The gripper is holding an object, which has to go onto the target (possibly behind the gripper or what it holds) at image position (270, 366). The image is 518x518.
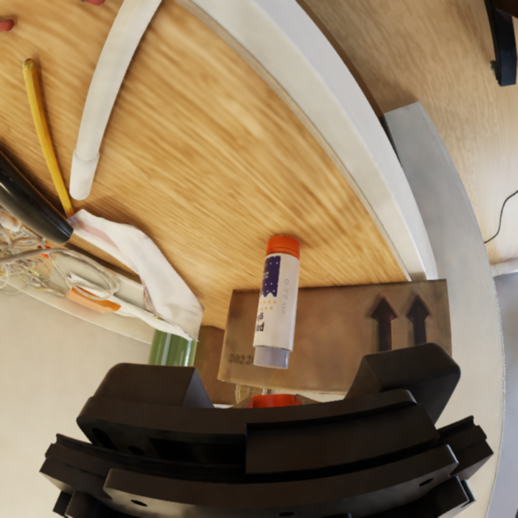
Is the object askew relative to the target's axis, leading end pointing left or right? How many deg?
left, 10°
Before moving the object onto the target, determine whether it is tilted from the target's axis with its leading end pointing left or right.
left
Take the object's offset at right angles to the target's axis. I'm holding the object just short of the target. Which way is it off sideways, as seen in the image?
Right.
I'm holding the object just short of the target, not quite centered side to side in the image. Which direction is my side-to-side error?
Rightward.
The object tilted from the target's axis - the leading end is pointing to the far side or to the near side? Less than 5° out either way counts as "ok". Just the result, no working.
far side
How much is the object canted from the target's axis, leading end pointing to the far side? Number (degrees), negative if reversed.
8
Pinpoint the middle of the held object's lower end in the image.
x=273, y=396
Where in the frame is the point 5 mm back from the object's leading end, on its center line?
x=273, y=404
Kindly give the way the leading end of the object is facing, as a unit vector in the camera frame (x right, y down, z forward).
[-0.02, -0.81, 0.58]
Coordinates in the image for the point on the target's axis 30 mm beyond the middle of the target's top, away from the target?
x=263, y=412
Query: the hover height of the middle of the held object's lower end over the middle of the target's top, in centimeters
1.9 cm
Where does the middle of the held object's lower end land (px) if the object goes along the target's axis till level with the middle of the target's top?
x=277, y=367
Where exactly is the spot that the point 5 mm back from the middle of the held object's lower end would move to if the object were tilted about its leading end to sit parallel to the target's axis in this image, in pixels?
x=272, y=404
